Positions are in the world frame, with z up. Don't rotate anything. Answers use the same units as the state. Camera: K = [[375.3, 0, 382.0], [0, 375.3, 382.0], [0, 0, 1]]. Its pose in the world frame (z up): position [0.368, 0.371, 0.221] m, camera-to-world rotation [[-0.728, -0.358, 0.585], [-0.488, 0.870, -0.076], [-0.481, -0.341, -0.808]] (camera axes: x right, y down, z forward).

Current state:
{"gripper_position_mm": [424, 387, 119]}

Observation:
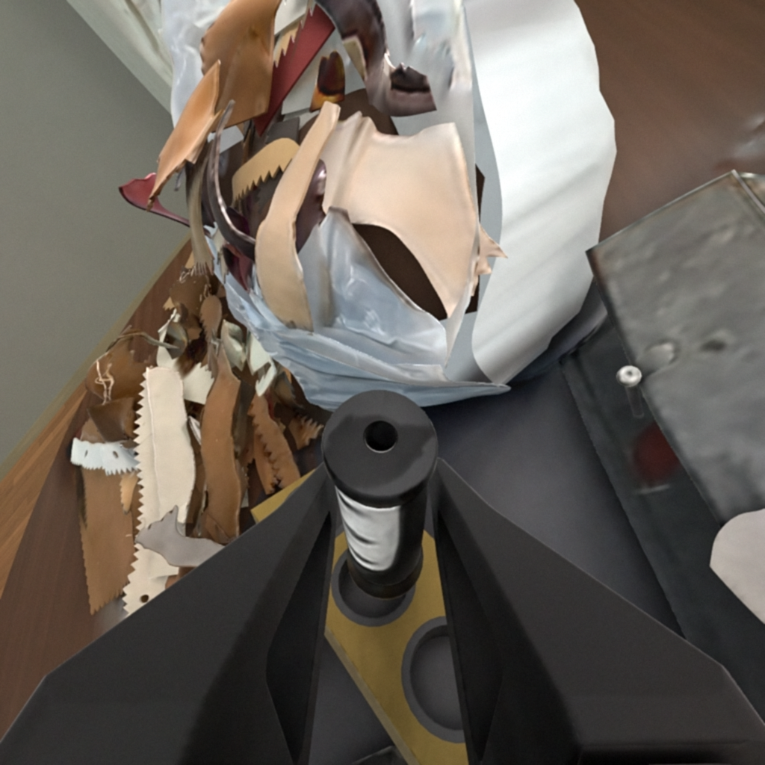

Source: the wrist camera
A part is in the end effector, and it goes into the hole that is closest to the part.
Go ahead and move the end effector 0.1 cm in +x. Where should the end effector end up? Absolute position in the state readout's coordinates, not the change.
[425, 387, 119]
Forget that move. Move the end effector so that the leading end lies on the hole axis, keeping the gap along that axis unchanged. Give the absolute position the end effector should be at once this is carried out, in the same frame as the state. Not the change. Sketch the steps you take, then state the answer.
Now at [424, 387, 119]
Move by [8, -1, 0]
x: 424 + 8 = 432
y: 387 - 1 = 386
z: 119 + 0 = 119
Final answer: [432, 386, 119]
